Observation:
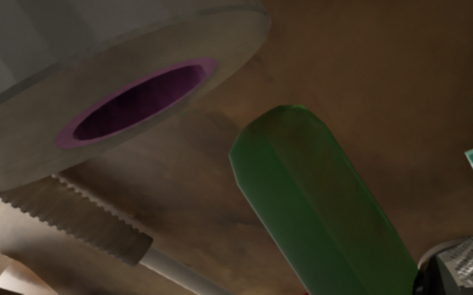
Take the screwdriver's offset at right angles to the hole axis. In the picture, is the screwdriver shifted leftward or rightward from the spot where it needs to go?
It's shifted rightward.

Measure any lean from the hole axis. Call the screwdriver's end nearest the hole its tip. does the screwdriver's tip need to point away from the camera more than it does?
no

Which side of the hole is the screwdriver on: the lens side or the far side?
the far side

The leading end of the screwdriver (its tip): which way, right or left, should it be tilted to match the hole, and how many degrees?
Left, 2°

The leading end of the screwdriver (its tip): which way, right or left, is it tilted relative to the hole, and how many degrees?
Right, 2°

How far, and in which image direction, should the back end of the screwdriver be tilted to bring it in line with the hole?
2° to the right
